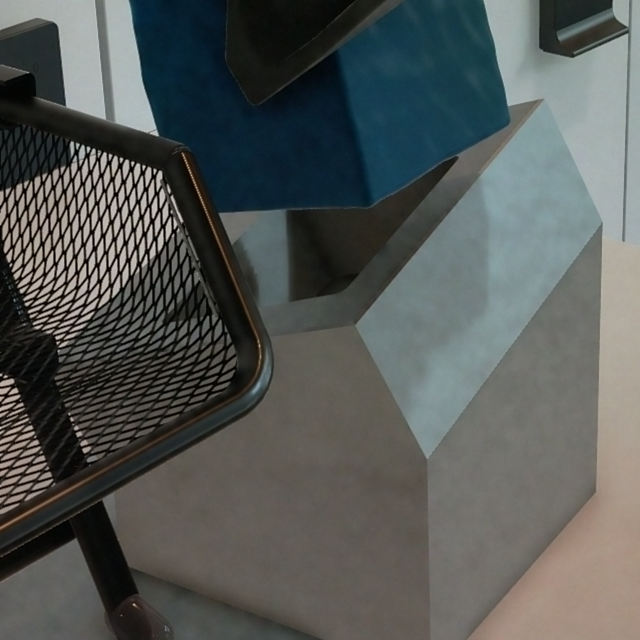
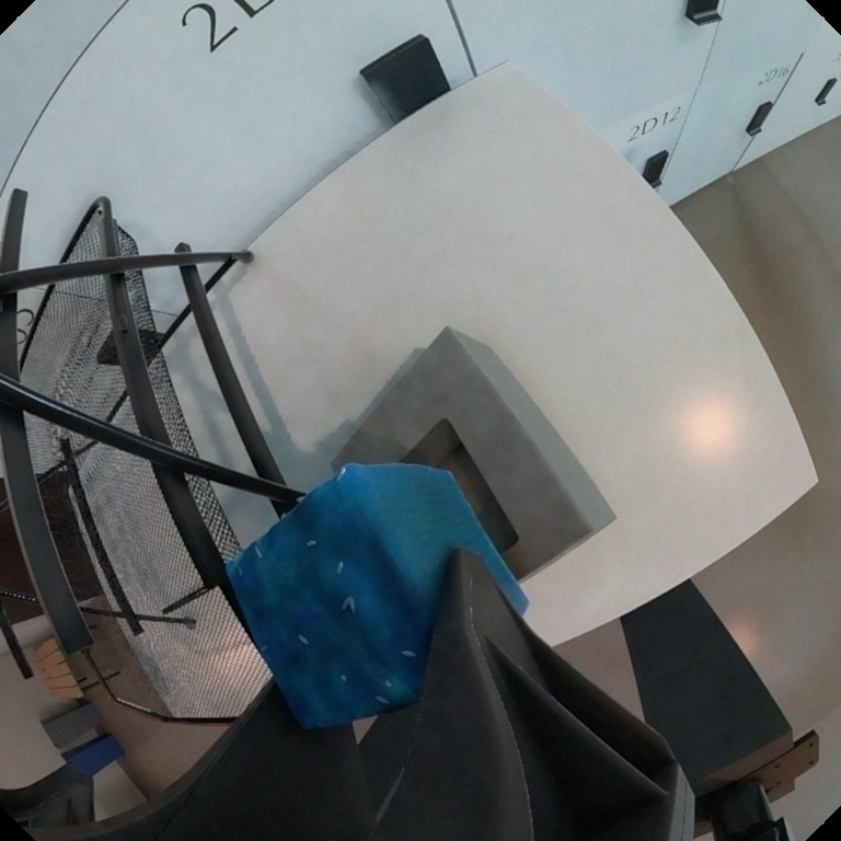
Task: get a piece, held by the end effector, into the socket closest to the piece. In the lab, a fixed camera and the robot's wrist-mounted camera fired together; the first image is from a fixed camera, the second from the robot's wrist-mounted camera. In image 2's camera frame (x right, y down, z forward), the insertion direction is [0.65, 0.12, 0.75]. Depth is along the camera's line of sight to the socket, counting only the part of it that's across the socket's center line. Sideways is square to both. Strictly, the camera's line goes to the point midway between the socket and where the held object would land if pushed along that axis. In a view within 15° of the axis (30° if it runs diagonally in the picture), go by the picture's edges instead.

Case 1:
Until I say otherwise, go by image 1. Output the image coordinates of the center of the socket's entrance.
(310, 238)
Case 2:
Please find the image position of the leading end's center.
(344, 168)
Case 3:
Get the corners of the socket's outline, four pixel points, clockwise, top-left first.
(284, 189), (463, 153), (340, 296), (155, 324)
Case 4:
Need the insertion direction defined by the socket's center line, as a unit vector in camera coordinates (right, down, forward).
[0.44, 0.81, 0.38]
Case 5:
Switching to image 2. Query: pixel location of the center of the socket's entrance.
(429, 517)
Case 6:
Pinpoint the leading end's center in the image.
(423, 574)
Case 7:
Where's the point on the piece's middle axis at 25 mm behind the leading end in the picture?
(387, 589)
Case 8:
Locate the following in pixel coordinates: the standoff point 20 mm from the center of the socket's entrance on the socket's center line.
(396, 520)
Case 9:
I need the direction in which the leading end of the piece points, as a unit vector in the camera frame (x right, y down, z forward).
[0.45, 0.14, 0.88]
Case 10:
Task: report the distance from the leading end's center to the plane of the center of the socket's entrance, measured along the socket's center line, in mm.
17.5
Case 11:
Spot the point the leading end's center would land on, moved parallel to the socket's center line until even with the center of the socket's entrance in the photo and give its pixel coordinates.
(451, 566)
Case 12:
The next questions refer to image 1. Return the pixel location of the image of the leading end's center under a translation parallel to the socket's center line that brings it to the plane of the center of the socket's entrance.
(377, 230)
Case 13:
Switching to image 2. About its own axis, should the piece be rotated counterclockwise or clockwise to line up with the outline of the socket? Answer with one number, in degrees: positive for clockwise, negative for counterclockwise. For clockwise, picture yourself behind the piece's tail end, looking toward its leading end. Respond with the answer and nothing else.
-3
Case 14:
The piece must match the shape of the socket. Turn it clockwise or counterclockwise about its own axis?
counterclockwise
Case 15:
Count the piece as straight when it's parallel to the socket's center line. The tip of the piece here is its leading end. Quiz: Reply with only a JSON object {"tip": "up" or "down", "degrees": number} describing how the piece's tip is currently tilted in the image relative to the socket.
{"tip": "up", "degrees": 3}
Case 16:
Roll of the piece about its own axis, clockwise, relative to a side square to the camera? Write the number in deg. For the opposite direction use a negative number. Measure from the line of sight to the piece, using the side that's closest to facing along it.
-5
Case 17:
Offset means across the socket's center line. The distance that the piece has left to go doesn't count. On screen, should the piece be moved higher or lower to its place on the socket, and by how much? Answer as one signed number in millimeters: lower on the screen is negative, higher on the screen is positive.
+21.9 mm
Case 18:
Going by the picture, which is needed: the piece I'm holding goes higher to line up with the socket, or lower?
higher
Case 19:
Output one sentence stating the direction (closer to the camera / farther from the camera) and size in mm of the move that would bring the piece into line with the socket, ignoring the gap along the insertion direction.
Move it 6.2 mm farther from the camera.
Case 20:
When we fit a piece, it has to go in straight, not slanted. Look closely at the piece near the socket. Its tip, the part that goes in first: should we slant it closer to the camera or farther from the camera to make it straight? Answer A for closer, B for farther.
A
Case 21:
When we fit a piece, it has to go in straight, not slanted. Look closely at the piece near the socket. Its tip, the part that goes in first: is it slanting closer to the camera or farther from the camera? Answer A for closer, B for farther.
B
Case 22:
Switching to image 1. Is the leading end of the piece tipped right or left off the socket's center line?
left
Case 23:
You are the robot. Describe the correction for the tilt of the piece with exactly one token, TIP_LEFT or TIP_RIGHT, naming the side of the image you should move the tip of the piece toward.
TIP_RIGHT
